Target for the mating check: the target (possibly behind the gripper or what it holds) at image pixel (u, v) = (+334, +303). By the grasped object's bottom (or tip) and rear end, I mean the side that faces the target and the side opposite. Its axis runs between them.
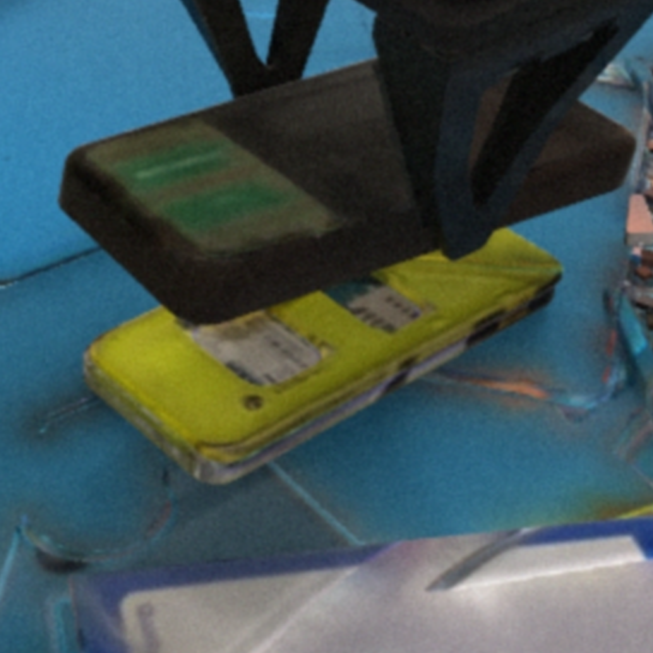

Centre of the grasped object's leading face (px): [342, 185]
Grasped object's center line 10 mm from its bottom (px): [349, 149]
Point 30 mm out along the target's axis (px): [342, 204]
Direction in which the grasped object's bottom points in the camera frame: [-0.10, 0.85, 0.52]
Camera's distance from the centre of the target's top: 43.1 cm
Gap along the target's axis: 37.1 mm
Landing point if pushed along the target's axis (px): [332, 309]
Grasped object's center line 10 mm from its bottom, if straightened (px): [345, 150]

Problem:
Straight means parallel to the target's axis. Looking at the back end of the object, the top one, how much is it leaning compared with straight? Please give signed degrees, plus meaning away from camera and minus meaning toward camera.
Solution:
+2.8°

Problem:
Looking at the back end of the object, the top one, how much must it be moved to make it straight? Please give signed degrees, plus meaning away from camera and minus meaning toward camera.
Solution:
-2.8°

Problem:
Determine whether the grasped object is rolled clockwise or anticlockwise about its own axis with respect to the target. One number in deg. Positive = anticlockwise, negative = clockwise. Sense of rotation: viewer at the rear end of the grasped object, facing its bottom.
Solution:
-4.0

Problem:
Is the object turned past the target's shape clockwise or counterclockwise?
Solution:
clockwise

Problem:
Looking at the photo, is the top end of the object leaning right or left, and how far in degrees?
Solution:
Right, 5.1°

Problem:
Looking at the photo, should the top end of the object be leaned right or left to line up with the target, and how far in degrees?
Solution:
Left, 5.1°

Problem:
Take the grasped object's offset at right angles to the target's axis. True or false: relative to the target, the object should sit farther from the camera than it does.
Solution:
True

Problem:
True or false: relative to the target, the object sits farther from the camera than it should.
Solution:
False
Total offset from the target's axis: 2.7 mm
